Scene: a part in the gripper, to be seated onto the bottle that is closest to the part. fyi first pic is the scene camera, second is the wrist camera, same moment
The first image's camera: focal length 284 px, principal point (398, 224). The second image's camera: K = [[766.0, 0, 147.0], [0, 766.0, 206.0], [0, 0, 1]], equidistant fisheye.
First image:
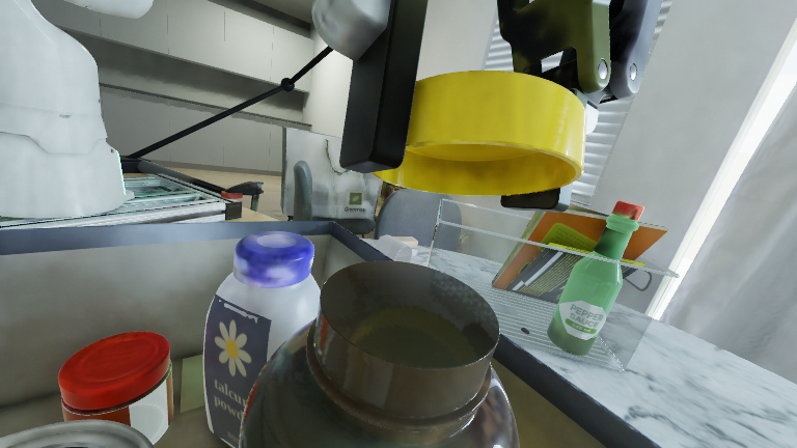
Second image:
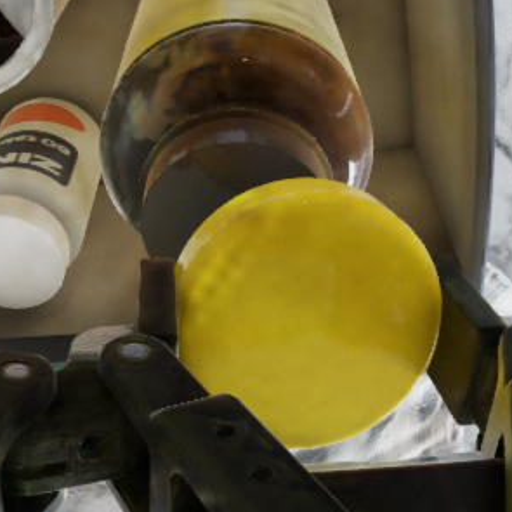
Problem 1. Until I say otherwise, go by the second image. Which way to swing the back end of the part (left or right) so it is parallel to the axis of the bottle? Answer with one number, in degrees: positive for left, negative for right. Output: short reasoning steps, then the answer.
Leading end at (297, 305)
10 mm back along its center line: (306, 323)
If it were straight, that would be at (300, 338)
The difference has a component of 5.5 px right
At about 4.85 px/mm, that's 5.5 / 4.85 = 1.1 mm
Its back end leans asin(1.1 / 10) = 6° that way, so its leading end points left
So: 6
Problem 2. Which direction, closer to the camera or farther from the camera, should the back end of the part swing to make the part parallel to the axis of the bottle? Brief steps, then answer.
Leading end at (297, 305)
10 mm back along its center line: (306, 323)
If it were straight, that would be at (300, 338)
The difference has a component of 11.9 px closer to the camera
At about 3.53 px/mm, that's 11.9 / 3.53 = 3.4 mm
Its back end leans asin(3.4 / 10) = 20° that way, so its leading end points farther from the camera
So: Farther
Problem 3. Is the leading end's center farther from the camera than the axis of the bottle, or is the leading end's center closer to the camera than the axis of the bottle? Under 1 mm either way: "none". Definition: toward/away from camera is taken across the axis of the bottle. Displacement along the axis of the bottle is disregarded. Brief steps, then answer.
The second image: leading end at (297, 305), bottle at (237, 229)
The first image: leading end at (466, 178), bottle at (411, 298)
Let g be the gap along the axis, d the offset away from the second image's camera, and s the offset to the right in the second image
s ≈ 13.4 mm
In the second image it looks 16.6 mm out along the axis: 0.59 g + 0.81 d - 0.05 s = 16.6
In the first image it looks 36.0 mm out along the axis: 0.87 g - 0.36 d + 0.35 s = 36.0
Solving: g = 34.4 mm, d = -3.8 mm
So: Closer
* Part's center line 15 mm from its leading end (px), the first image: (469, 126)
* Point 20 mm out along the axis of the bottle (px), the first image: (427, 232)
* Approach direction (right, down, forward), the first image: [-0.19, 0.94, 0.28]
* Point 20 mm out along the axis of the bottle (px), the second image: (237, 279)
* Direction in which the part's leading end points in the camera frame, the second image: [0.02, -0.24, 0.97]
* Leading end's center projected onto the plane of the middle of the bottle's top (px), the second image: (289, 214)
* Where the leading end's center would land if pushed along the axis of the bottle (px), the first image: (437, 285)
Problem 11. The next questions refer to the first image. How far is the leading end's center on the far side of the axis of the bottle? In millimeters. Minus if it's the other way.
12.3
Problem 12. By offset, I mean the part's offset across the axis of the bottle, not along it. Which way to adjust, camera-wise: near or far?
Near.
